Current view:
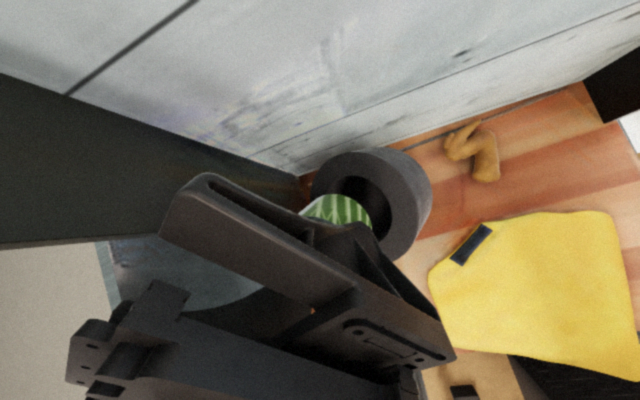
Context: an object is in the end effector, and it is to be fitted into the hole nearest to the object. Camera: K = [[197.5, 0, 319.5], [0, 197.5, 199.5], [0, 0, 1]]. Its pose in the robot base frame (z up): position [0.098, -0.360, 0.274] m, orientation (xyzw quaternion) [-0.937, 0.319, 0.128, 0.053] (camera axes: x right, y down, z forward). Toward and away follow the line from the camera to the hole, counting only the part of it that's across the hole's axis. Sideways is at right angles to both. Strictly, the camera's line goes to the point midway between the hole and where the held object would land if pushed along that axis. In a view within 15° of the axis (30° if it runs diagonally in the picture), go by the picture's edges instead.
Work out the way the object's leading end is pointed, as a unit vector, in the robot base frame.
[0.28, 0.20, -0.94]
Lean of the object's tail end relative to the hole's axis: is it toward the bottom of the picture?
yes
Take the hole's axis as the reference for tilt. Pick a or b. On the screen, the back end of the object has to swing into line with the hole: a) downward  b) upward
b
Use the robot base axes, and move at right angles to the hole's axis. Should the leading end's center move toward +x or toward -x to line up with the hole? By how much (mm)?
+x, 14.8 mm
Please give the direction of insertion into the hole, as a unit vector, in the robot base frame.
[0.48, 0.00, -0.88]
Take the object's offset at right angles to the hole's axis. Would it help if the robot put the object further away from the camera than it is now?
No
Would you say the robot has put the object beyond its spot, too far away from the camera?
Yes
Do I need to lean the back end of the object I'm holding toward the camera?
No.
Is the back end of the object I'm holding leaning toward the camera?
Yes.
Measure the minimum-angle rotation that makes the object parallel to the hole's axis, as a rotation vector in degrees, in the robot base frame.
[-10, -12, -5]
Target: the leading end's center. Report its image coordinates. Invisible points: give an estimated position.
(336, 227)
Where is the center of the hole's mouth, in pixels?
(354, 212)
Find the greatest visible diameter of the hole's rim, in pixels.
75 px
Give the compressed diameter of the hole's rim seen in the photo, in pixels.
62 px
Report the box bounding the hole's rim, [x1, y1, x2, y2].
[324, 175, 391, 246]
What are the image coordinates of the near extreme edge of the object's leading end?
(362, 207)
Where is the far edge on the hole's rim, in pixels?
(332, 227)
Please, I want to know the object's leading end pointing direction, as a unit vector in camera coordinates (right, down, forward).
[0.35, -0.31, 0.88]
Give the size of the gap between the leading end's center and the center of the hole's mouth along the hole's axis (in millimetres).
14.0 mm
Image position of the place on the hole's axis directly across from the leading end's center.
(347, 217)
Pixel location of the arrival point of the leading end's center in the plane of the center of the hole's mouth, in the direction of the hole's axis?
(344, 221)
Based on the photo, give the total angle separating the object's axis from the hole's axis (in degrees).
17°
